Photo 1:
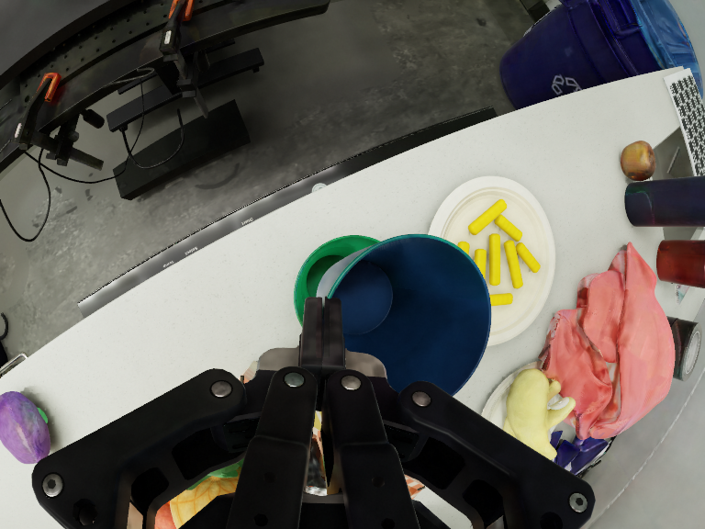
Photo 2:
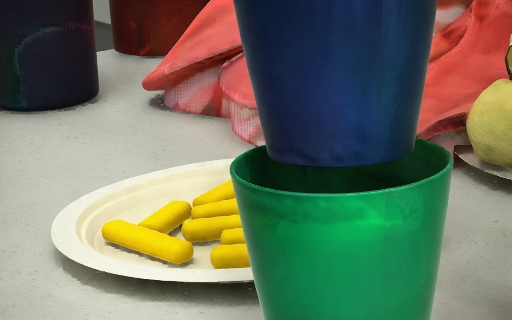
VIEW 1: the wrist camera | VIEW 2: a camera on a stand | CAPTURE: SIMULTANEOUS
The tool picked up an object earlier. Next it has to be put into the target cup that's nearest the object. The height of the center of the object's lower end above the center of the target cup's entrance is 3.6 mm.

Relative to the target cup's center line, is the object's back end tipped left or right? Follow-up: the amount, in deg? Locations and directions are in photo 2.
Right, 1°
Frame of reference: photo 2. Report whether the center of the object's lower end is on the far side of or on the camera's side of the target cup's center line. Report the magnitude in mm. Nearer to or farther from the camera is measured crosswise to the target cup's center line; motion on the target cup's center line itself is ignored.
Camera's side, 0.3 mm
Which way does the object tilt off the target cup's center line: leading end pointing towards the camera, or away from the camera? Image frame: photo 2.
Towards
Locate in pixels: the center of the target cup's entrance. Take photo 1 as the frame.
(355, 296)
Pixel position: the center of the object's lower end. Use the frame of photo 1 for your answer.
(356, 297)
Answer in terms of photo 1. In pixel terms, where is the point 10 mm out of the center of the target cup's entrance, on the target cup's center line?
(359, 299)
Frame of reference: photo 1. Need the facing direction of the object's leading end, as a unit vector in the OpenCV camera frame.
[-0.28, -0.08, 0.96]
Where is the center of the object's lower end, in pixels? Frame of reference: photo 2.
(340, 151)
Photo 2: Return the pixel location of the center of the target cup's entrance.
(341, 161)
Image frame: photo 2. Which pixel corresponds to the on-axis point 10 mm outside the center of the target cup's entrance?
(339, 133)
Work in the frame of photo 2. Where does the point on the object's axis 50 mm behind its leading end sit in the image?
(336, 9)
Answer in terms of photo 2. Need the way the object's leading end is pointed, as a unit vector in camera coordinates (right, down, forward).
[0.04, 0.97, 0.22]
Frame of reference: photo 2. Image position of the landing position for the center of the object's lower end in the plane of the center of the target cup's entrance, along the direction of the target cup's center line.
(341, 161)
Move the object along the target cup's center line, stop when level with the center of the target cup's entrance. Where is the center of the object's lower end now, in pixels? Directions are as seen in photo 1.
(354, 296)
